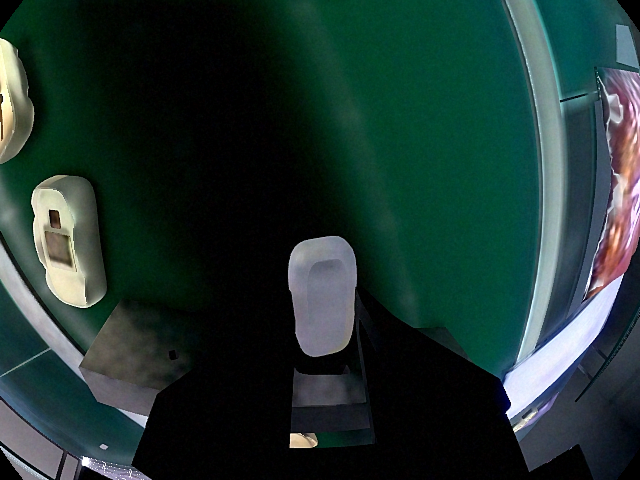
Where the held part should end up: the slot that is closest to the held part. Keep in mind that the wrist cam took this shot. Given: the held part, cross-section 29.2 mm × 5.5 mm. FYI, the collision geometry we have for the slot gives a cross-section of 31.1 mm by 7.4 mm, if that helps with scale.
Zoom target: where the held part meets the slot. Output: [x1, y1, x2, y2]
[190, 180, 420, 410]
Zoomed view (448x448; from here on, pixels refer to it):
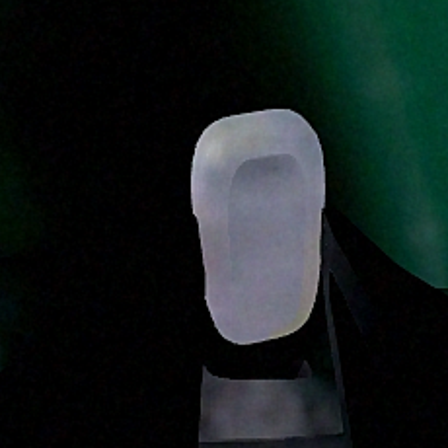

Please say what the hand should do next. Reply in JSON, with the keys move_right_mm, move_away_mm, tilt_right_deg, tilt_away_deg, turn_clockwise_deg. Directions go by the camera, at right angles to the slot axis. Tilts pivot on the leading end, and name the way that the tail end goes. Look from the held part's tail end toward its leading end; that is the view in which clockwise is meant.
{"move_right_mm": 2.1, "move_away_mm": -5.6, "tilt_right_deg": 12, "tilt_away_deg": 12, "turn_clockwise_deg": 5}

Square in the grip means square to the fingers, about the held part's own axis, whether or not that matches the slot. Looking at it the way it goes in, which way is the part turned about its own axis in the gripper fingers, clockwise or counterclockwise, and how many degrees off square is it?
13° counterclockwise

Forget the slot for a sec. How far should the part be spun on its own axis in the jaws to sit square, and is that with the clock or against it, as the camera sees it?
13 degrees with the clock
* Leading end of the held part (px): [264, 336]
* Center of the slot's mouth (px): [259, 369]
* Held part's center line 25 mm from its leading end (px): [262, 276]
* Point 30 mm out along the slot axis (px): [288, 292]
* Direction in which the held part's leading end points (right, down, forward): [0.03, 0.87, 0.49]
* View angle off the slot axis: 42°
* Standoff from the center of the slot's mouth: 7.6 mm
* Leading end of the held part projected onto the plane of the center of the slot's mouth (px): [257, 353]
